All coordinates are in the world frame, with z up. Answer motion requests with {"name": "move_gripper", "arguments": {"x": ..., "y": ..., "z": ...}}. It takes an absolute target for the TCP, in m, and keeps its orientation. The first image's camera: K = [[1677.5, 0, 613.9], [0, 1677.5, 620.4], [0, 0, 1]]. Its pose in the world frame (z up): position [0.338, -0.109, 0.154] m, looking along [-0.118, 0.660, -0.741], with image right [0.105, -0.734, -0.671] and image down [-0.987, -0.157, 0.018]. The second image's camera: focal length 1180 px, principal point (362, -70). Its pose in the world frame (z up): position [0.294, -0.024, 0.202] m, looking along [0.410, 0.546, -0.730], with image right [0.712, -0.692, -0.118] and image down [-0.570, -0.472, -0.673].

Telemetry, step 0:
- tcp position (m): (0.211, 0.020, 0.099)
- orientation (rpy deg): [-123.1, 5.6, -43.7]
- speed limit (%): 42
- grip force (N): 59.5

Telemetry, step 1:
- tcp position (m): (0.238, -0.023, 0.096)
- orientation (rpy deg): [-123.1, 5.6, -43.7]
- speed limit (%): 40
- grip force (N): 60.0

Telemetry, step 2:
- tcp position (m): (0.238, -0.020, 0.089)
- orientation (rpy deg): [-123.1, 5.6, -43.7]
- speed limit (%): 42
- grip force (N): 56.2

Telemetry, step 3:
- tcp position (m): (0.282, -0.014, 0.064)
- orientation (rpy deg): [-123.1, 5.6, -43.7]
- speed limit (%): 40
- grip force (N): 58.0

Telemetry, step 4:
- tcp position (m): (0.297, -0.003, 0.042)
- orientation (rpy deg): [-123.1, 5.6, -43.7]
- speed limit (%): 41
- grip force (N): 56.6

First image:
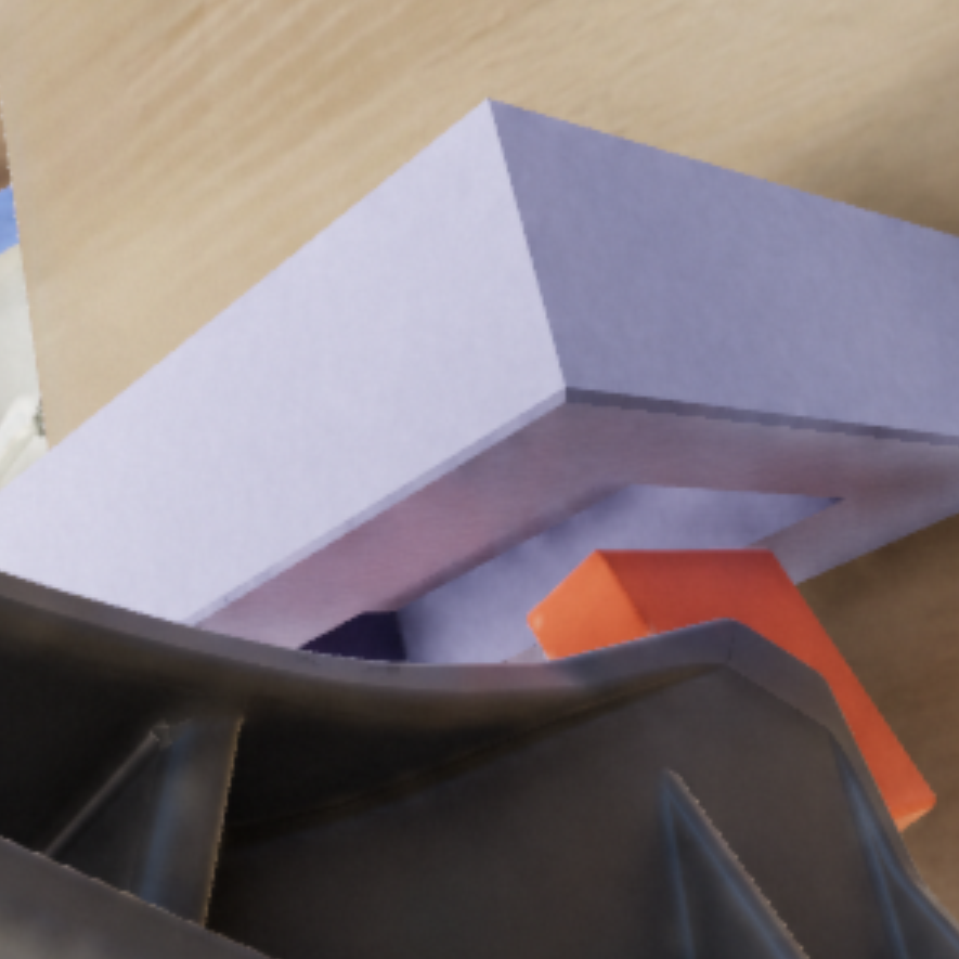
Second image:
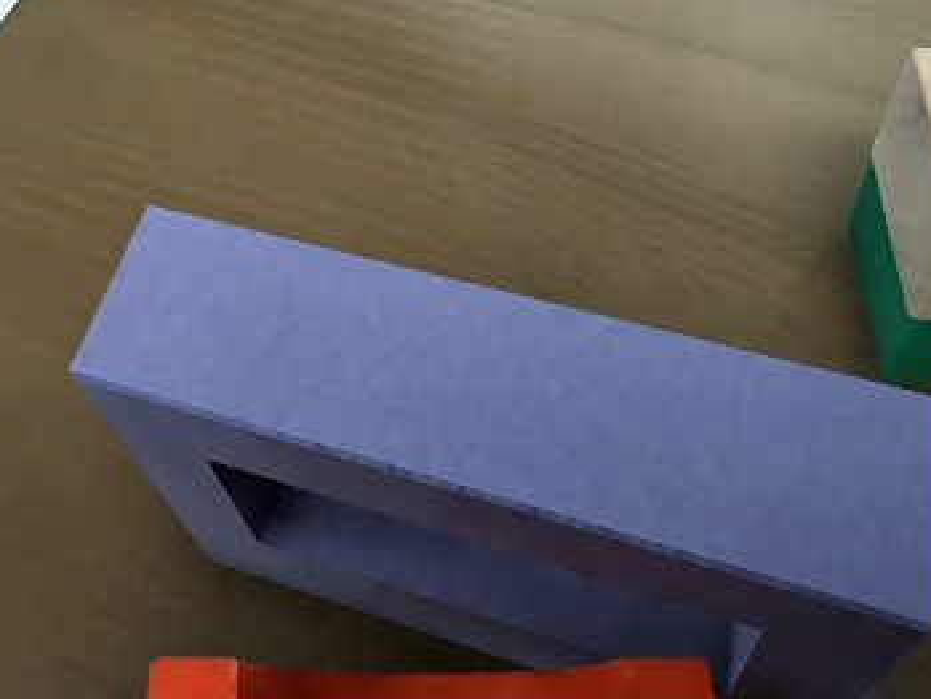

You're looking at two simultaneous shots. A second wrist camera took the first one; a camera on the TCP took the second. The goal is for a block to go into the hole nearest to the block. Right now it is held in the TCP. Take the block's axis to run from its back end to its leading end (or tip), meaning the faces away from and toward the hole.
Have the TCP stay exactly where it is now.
{"name": "move_gripper", "arguments": {"x": 0.297, "y": -0.003, "z": 0.042}}
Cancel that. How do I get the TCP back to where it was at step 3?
{"name": "move_gripper", "arguments": {"x": 0.282, "y": -0.014, "z": 0.064}}
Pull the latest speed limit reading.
41%
